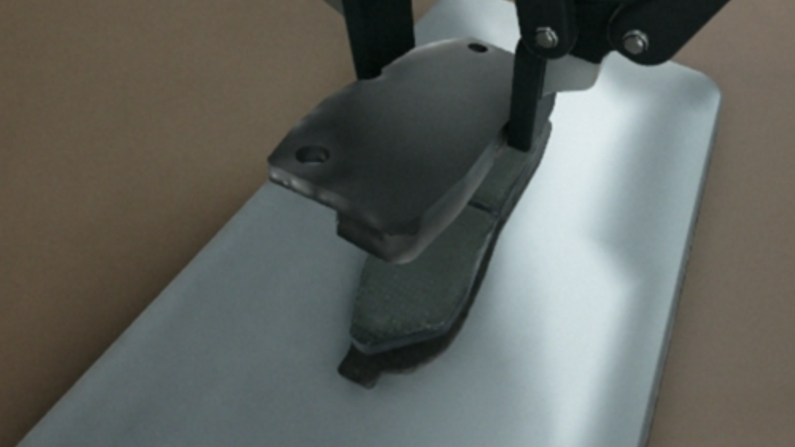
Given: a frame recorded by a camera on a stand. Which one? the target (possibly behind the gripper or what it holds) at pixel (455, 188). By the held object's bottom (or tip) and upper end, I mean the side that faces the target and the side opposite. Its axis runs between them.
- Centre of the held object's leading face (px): (458, 150)
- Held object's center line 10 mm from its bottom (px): (464, 120)
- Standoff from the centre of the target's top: 26 mm
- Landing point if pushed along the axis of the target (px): (457, 201)
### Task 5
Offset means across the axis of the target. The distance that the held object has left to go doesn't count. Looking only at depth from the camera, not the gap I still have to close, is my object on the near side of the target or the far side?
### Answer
It's on the near side.
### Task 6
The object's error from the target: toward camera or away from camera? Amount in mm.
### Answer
Toward camera, 5 mm.
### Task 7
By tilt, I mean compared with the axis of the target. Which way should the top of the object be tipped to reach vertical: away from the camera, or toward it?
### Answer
toward
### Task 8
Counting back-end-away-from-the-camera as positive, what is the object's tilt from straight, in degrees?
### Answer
16 degrees
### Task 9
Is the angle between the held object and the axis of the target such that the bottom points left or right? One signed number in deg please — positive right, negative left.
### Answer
-7
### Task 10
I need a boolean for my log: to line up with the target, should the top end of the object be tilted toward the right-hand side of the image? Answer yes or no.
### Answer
no
